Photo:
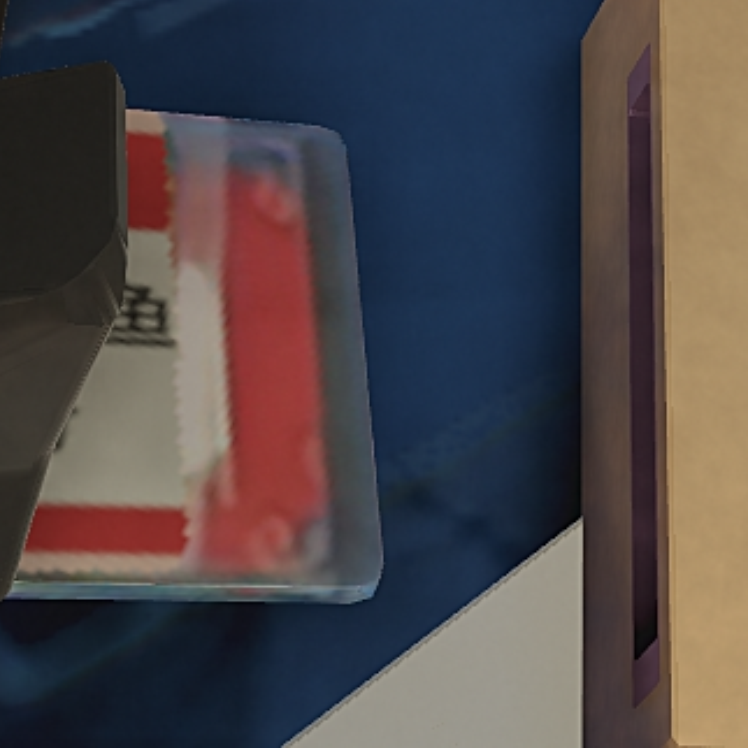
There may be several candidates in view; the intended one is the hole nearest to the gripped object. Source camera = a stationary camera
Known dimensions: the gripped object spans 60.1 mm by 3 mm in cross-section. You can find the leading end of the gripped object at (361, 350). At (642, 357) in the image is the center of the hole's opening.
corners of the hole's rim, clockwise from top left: (649, 79), (657, 637), (634, 663), (628, 112)
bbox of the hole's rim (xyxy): [628, 79, 657, 663]
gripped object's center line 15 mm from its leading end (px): (216, 342)
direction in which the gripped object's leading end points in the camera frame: [0.91, 0.11, 0.41]
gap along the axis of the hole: 30 mm
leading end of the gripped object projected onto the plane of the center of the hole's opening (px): (633, 376)

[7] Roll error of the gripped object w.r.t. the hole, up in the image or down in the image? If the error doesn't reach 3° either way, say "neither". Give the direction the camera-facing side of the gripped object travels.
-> up

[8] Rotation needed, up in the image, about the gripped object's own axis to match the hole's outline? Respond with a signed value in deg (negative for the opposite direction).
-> -13

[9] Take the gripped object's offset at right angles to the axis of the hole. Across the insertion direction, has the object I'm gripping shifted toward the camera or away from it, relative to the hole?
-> It has shifted away from the camera.

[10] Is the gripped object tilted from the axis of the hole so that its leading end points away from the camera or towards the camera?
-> away

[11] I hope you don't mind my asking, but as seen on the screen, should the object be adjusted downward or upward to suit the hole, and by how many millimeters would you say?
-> Upward, 2 mm

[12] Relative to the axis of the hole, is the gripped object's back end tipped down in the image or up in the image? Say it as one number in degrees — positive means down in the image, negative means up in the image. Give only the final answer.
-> 2
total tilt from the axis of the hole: 4°
